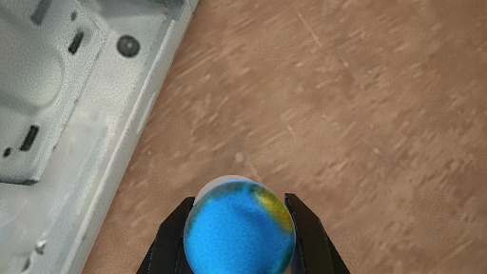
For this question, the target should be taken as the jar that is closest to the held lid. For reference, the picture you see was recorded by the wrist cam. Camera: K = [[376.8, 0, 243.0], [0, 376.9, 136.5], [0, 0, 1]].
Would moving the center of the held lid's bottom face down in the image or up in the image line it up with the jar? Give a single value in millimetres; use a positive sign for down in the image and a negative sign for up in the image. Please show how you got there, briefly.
Leading end at (240, 228), jar at (229, 215)
Gap along the axis ≈ 4.1 mm
Pushed straight on, it lands at (240, 228)
Its miss has a component of 12.4 px down in the image
Scale that way ≈ 2.93 px/mm
Offset = 12.4 / 2.93 = 4.2 mm
So: -4.2
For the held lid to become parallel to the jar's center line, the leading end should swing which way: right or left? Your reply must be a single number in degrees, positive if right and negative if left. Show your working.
Leading end at (240, 228)
10 mm back along its center line: (239, 234)
If it were straight, that would be at (239, 230)
The difference has a component of 0.3 px right
At about 3.21 px/mm, that's 0.3 / 3.21 = 0.1 mm
Its rear end leans asin(0.1 / 10) = 1° that way, so its leading end points left
So: 1
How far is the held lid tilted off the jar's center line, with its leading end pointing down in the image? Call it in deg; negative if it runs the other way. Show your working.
Leading end at (240, 228)
10 mm back along its center line: (239, 234)
If it were straight, that would be at (239, 230)
The difference has a component of 3.8 px down in the image
At about 3.3 px/mm, that's 3.8 / 3.3 = 1.2 mm
Its rear end leans asin(1.2 / 10) = 7° that way, so its leading end points up in the image
So: -7
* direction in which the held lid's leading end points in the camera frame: [0.01, 0.07, 1.00]
